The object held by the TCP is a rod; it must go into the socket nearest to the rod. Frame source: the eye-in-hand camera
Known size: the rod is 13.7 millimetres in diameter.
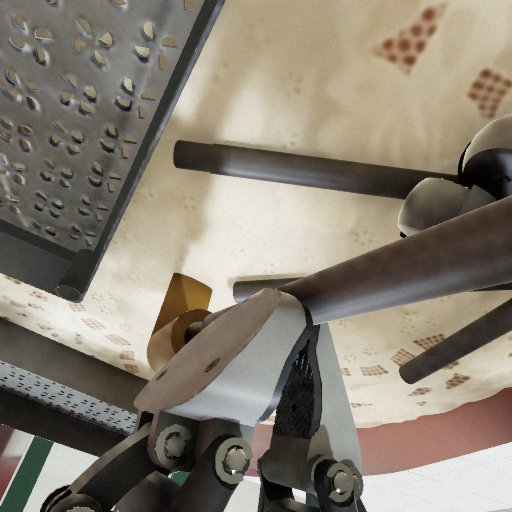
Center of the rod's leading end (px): (216, 329)
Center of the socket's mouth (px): (200, 338)
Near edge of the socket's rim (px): (185, 345)
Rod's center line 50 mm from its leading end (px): (276, 311)
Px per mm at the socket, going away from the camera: 2.0
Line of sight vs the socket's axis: 21.3°
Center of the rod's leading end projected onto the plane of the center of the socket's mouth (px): (197, 338)
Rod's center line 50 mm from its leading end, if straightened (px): (272, 302)

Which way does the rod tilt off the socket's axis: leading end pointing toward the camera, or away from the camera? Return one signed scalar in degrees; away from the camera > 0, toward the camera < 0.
0.0

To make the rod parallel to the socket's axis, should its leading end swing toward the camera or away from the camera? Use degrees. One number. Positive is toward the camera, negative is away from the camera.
0.0

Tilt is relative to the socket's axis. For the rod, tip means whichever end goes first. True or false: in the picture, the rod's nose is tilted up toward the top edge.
True

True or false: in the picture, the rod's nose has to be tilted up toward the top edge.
False

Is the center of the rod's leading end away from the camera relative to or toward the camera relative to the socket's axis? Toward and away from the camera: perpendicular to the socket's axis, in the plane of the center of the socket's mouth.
Toward

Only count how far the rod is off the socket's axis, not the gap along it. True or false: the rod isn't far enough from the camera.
True
